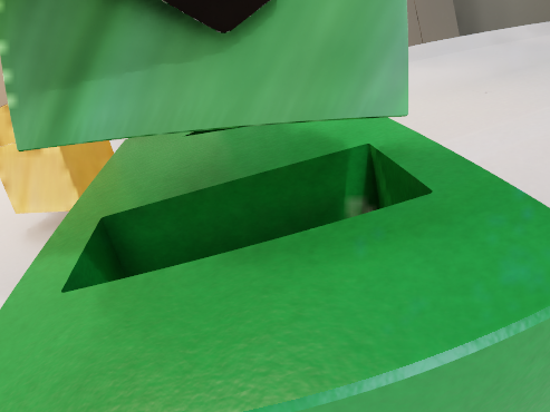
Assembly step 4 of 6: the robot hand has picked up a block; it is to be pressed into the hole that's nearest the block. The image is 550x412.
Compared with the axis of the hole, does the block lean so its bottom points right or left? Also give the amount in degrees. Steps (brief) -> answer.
Bottom at [210, 111]
10 mm back along its center line: [205, 56]
If it were straight, that would be at [195, 58]
The difference has a component of 10.6 px right
At about 5.71 px/mm, that's 10.6 / 5.71 = 1.9 mm
Its top leans asin(1.9 / 10) = 11° that way, so its bottom points left
Final answer: left, 11 degrees
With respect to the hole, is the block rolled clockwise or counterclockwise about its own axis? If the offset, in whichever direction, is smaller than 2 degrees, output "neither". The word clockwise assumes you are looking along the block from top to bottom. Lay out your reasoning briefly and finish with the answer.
Across its bottom, its midline runs from [49, 130] to [376, 100]
Matched to the hole, that would run from [48, 131] to [375, 99]
So it's rolled about 1° clockwise
Final answer: neither
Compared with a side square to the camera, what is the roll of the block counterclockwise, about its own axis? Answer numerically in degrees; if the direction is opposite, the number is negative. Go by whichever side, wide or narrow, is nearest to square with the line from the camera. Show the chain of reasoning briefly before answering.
Across its bottom, its midline runs from [49, 130] to [376, 100]
Square to the camera, that would run from [47, 131] to [374, 99]
So it's rolled about 2° clockwise
Final answer: -2
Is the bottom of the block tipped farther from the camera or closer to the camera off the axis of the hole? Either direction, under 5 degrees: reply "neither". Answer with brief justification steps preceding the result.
If it were straight, the block would be seen about 81° from end-on
It's seen about 80° from end-on
Its top leans 81 - 80 = 1° closer to the camera, so its bottom points farther from the camera
Final answer: neither
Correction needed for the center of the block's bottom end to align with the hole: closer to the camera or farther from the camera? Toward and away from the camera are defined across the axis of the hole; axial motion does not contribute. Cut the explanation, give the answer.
closer
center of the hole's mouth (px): [237, 207]
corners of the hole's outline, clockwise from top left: [101, 217], [368, 143], [434, 192], [59, 293]
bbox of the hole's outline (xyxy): [59, 143, 434, 293]
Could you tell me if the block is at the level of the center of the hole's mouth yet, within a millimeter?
no
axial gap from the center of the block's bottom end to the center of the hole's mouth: 18.0 mm
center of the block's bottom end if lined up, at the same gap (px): [209, 115]
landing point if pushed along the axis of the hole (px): [237, 201]
